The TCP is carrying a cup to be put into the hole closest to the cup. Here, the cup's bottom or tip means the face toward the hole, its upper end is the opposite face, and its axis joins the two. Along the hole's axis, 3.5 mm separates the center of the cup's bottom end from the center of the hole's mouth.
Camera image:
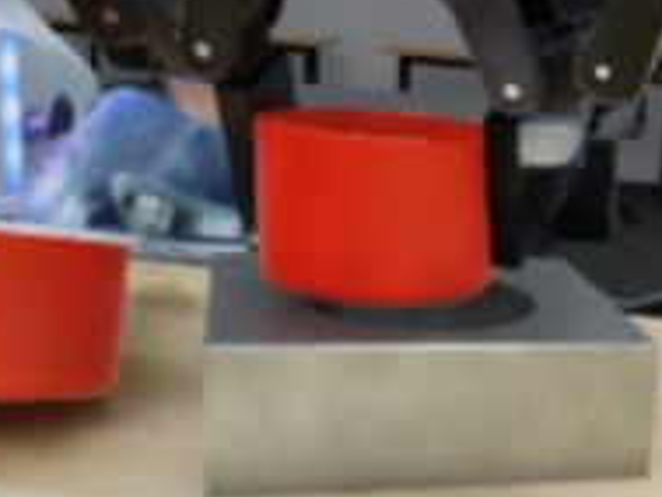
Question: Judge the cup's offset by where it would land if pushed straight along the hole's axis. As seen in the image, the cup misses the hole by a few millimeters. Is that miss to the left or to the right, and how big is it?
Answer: To the left, 9.8 mm

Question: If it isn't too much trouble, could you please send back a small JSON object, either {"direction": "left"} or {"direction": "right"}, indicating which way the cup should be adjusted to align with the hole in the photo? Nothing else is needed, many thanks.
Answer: {"direction": "right"}

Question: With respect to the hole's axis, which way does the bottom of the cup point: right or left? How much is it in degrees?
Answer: 0 deg
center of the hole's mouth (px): [420, 297]
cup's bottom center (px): [377, 280]
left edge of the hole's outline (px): [299, 292]
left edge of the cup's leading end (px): [262, 274]
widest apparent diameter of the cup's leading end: 226 px
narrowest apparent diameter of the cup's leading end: 52 px
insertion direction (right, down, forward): [-0.09, 0.96, 0.28]
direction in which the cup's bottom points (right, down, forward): [-0.10, 0.96, 0.27]
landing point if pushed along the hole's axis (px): [376, 295]
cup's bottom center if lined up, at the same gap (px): [421, 282]
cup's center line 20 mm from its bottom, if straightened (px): [380, 192]
